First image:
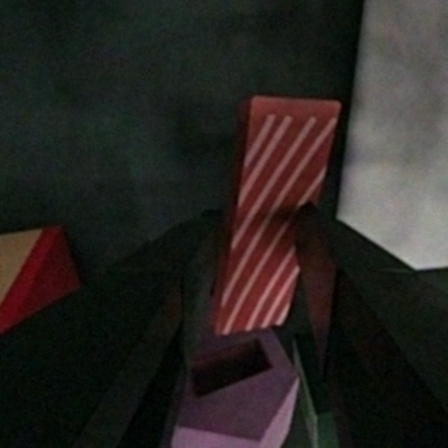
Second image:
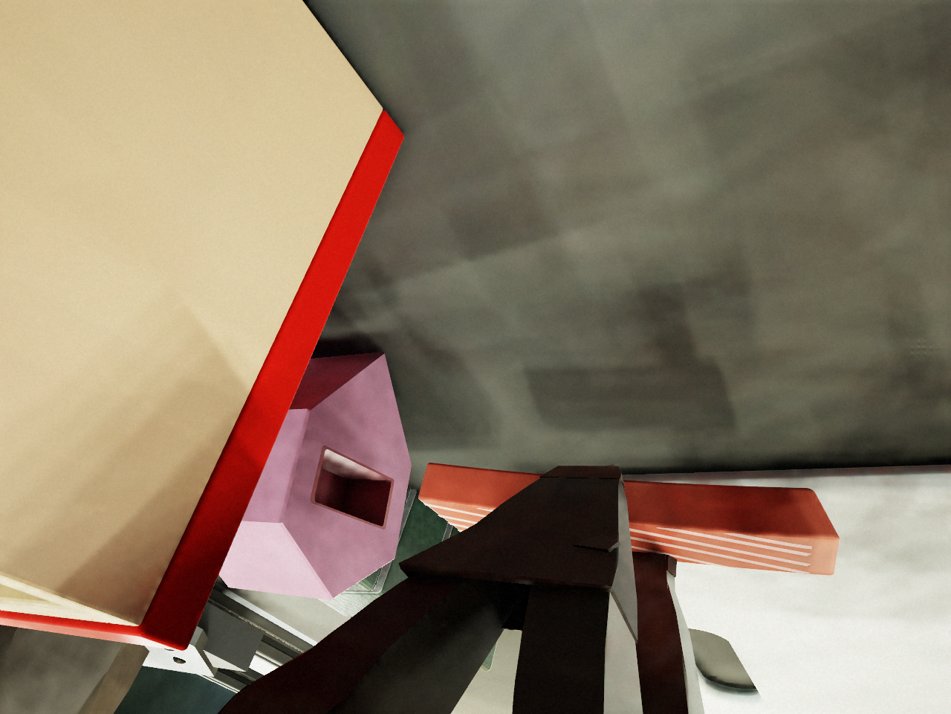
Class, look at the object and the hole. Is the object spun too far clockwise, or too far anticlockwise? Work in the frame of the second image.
clockwise

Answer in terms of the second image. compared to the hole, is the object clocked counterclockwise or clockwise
clockwise

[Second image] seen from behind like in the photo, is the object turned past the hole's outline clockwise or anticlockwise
clockwise

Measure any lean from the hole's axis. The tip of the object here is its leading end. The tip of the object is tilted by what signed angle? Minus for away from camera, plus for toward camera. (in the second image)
+2°

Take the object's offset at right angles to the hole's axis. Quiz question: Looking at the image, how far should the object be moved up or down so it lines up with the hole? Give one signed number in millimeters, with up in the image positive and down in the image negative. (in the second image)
+1.5 mm

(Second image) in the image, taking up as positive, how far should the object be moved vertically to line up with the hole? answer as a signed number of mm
+1.5 mm

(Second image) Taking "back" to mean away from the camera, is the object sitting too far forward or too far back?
too far back

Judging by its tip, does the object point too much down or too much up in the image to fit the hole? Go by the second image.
up

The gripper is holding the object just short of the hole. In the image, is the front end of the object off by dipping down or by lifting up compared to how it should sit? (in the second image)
up

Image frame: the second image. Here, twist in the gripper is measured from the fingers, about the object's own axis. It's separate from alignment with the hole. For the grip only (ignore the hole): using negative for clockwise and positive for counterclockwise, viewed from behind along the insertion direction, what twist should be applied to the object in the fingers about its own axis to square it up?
-20°

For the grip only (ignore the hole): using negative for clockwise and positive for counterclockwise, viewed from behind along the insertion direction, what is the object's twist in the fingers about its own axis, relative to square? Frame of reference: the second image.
20°

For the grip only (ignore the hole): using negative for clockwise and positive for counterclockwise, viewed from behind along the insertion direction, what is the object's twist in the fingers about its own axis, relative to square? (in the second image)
20°
